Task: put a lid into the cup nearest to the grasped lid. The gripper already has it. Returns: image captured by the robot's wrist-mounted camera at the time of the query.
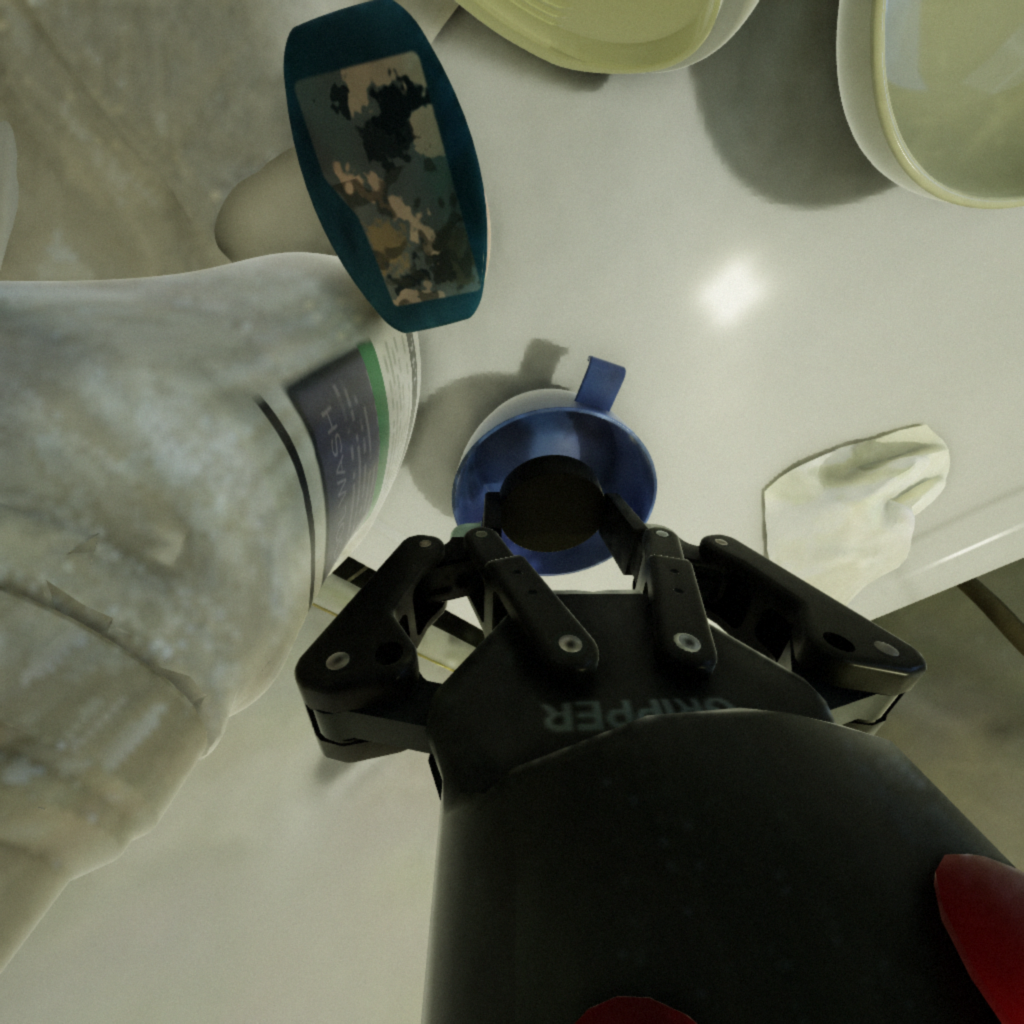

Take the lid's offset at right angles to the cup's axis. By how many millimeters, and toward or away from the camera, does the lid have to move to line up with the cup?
10.9 mm away from the camera.

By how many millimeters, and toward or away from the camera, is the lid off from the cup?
10.9 mm toward the camera.

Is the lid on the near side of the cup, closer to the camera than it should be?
Yes

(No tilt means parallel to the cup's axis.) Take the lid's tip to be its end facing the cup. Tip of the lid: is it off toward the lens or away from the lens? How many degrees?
Toward the lens, 6°

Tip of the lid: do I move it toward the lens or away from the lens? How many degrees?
Away from the lens, 6°

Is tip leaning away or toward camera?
toward

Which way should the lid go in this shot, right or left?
It should go right.
